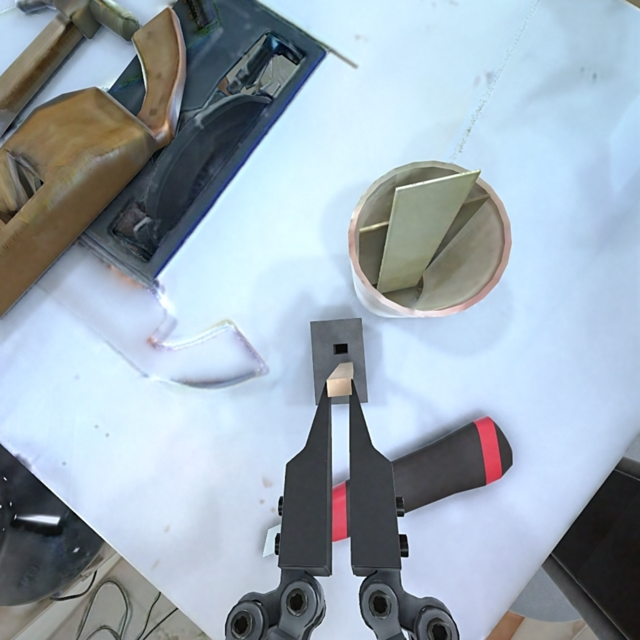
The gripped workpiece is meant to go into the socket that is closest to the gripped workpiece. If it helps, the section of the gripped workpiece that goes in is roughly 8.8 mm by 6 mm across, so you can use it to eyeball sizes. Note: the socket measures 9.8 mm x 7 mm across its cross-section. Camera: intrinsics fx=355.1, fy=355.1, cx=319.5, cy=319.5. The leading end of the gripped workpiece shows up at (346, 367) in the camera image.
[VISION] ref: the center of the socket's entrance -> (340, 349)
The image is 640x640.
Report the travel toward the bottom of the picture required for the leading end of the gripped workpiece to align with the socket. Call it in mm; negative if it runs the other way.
-12

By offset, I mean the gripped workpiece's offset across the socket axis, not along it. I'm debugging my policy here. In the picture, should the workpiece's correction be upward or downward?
Upward

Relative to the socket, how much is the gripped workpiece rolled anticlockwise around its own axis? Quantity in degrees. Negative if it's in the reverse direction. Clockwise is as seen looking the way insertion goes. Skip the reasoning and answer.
+3

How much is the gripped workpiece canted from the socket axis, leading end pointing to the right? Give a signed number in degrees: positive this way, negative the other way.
+1

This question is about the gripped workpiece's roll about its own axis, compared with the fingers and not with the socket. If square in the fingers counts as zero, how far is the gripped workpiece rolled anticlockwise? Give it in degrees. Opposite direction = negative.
+5

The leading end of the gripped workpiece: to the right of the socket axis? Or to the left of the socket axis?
Right

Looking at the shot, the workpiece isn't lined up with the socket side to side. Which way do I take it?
Left

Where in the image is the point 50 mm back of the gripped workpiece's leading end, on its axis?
(344, 373)

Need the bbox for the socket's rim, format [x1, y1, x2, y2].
[332, 343, 348, 354]

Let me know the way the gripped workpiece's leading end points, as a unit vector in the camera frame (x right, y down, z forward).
[0.10, 0.07, 0.99]

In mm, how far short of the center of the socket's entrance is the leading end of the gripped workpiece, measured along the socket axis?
Can't tell exactly when looking along the axis: probably 0 to 14 mm. A look from the side would settle it.

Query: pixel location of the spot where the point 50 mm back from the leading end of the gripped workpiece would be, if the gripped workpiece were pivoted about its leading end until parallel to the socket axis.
(346, 373)

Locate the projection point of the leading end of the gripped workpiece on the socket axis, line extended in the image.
(340, 349)

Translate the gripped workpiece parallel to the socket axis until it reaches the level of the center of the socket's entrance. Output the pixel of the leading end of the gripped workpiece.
(346, 366)
